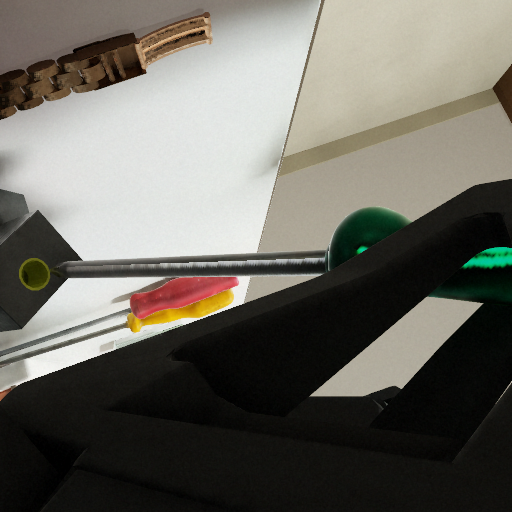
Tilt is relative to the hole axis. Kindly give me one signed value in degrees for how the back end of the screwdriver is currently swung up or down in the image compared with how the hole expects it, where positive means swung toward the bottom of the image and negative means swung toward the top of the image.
+5.9°
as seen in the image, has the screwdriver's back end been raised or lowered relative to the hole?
it's been lowered.
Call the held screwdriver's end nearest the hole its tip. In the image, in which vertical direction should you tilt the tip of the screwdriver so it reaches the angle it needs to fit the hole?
Down
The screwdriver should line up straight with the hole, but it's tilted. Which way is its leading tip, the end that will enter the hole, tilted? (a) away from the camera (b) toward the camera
a
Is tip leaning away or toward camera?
away
